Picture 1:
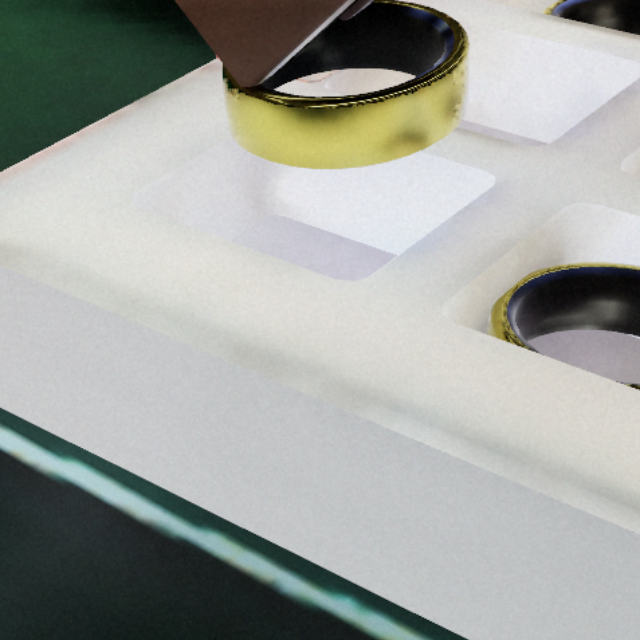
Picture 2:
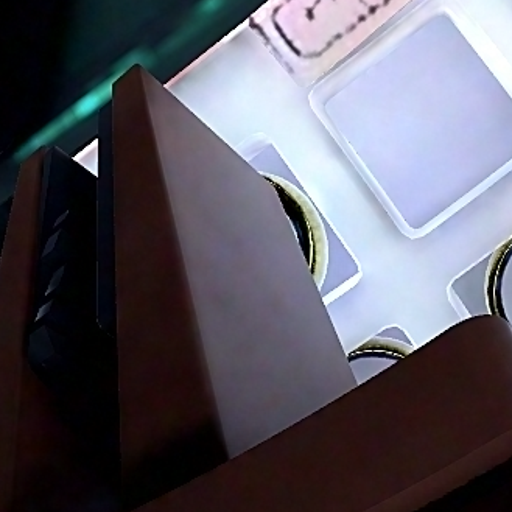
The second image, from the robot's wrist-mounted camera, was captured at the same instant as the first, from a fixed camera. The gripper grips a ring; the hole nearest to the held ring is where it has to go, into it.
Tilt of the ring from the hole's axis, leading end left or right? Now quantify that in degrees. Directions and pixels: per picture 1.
Right, 6.6 degrees
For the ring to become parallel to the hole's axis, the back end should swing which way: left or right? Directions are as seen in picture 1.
Right
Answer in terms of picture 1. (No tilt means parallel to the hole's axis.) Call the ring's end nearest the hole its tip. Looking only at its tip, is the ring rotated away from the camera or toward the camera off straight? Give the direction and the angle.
Away from the camera, 3.1°
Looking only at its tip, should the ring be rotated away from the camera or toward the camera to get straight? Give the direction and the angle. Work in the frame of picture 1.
Toward the camera, 3.1°
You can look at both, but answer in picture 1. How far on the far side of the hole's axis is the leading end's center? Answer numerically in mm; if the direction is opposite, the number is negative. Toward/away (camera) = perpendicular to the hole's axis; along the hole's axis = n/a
+1.8
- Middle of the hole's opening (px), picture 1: [312, 188]
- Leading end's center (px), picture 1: [345, 114]
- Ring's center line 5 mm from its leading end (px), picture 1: [344, 67]
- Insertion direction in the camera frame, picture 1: [0.05, 0.79, 0.62]
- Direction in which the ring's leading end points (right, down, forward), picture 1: [0.17, 0.76, 0.63]
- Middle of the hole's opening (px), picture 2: [241, 252]
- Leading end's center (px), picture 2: [250, 252]
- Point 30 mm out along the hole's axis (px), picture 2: [181, 269]
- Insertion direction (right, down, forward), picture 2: [0.34, 0.08, 0.94]
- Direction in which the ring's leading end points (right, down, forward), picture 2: [0.46, 0.07, 0.89]
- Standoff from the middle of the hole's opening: 7.3 mm
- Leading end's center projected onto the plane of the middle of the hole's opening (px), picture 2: [261, 249]
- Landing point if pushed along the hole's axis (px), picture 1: [339, 182]
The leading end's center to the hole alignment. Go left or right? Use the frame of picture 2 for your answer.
Left
